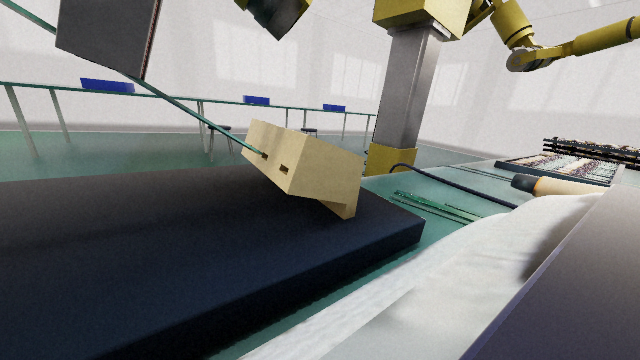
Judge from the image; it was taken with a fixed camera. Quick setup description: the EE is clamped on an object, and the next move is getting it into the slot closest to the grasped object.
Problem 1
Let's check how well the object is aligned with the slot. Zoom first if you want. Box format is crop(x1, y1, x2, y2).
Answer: crop(200, 100, 300, 200)
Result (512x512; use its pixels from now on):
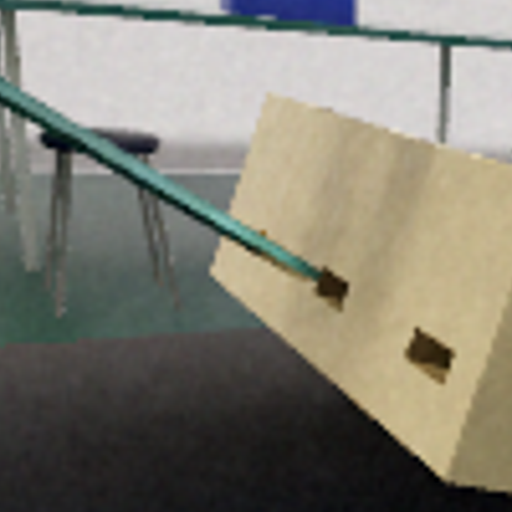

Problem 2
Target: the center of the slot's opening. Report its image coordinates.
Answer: [331, 288]

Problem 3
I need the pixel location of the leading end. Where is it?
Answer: [309, 275]

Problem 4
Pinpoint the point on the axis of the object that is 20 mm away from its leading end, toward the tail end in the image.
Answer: [170, 192]

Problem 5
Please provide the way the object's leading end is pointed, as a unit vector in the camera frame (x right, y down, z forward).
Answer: [0.65, 0.42, 0.63]

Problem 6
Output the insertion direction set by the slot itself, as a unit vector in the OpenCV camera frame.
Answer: [0.76, 0.19, 0.63]

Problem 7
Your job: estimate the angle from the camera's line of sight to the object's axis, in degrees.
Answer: 68

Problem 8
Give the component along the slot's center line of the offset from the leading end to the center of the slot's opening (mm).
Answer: 2.8

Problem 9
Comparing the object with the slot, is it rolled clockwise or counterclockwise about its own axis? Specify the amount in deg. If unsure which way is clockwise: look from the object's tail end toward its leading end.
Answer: Unclear from this view: somewhere between 21° clockwise and 19° counterclockwise. A closer look or another angle would help.

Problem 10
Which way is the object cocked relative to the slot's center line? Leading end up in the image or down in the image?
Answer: down

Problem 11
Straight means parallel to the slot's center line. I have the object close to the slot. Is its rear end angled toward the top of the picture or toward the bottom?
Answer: Top

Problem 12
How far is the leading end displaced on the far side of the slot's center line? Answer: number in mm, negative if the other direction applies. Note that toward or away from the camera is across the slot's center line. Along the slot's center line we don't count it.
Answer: 1.4
